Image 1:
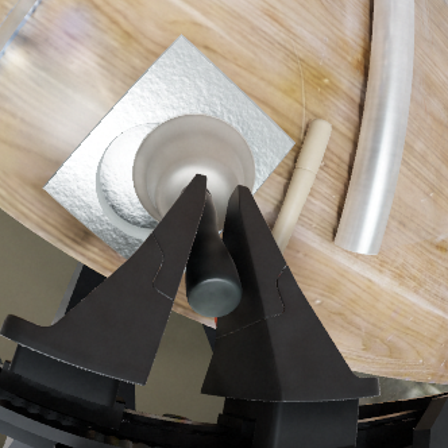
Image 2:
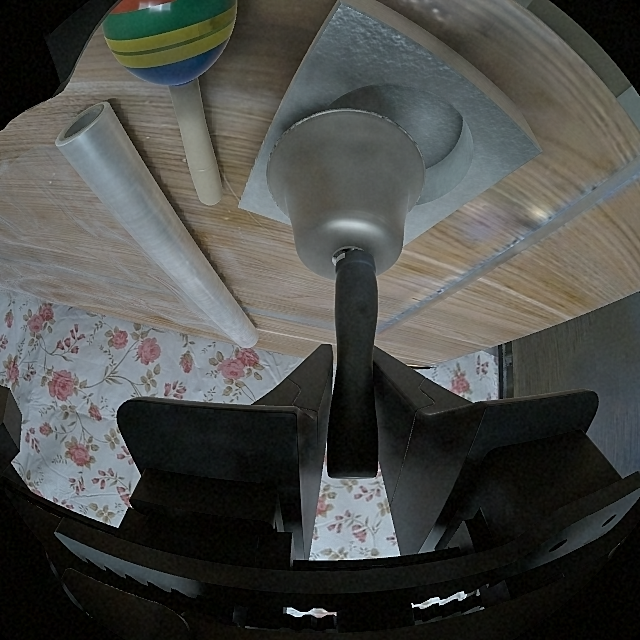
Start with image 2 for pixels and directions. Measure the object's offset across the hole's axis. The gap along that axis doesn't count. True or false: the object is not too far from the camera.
False

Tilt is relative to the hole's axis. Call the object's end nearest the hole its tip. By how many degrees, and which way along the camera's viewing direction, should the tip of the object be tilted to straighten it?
8° toward the camera

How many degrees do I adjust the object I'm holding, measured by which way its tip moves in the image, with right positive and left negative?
6°

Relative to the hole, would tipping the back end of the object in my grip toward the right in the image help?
No

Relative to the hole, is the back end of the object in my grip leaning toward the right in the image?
Yes

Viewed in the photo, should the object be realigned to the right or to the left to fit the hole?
Right
